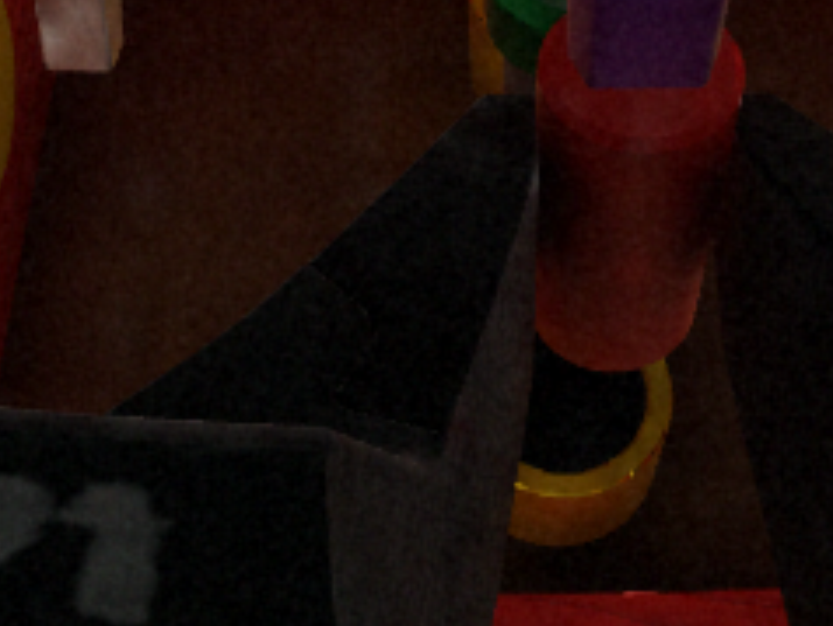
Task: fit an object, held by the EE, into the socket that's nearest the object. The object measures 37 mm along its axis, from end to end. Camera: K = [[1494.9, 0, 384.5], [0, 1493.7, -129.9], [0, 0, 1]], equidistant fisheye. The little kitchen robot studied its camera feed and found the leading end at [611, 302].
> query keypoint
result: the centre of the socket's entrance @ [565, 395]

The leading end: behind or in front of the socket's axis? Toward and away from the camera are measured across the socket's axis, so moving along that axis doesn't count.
behind

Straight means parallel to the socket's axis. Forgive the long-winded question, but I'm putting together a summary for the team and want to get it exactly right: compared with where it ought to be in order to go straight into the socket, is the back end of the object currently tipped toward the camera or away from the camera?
Away

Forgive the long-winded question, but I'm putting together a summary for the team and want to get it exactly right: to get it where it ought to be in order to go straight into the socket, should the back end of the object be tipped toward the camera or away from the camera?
Toward

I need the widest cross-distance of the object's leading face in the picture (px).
167

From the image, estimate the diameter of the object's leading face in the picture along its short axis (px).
142

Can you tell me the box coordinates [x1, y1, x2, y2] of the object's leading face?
[527, 232, 693, 375]

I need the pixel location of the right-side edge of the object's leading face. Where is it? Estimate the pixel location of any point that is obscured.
[694, 310]

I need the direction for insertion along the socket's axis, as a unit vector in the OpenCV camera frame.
[0.07, 0.65, 0.76]

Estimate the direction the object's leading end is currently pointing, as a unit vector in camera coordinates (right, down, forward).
[0.05, 0.72, 0.69]

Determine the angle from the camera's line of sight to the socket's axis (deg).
21

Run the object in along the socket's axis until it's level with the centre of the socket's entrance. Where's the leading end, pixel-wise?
[600, 374]

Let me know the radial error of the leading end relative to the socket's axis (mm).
3.8
